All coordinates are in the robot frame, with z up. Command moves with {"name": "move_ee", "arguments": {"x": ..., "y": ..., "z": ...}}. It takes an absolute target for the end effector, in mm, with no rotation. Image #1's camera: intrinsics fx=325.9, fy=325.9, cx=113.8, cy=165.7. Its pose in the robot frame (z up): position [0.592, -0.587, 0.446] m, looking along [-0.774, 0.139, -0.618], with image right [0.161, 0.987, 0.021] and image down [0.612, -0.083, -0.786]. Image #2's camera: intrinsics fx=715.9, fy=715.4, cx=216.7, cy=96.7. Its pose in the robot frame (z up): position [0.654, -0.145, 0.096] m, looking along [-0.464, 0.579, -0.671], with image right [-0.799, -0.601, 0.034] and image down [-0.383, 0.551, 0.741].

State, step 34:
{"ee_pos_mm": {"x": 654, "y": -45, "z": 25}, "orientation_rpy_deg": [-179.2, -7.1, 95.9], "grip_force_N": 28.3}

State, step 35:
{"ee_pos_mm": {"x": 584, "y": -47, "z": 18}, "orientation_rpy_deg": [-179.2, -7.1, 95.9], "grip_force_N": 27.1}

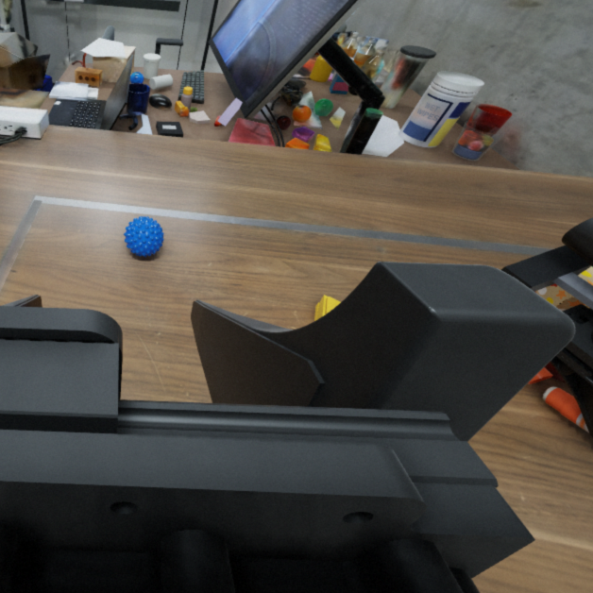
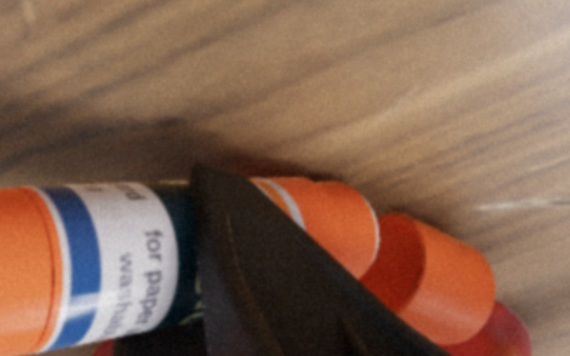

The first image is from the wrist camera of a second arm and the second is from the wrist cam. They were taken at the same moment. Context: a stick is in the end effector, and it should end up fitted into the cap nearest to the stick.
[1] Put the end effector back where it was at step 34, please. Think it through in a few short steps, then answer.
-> Now at {"x": 584, "y": -47, "z": 18}
Move by {"x": 70, "y": 2, "z": 7}
x: 584 + 70 = 654
y: -47 + 2 = -45
z: 18 + 7 = 25
Answer: {"name": "move_ee", "arguments": {"x": 654, "y": -45, "z": 25}}
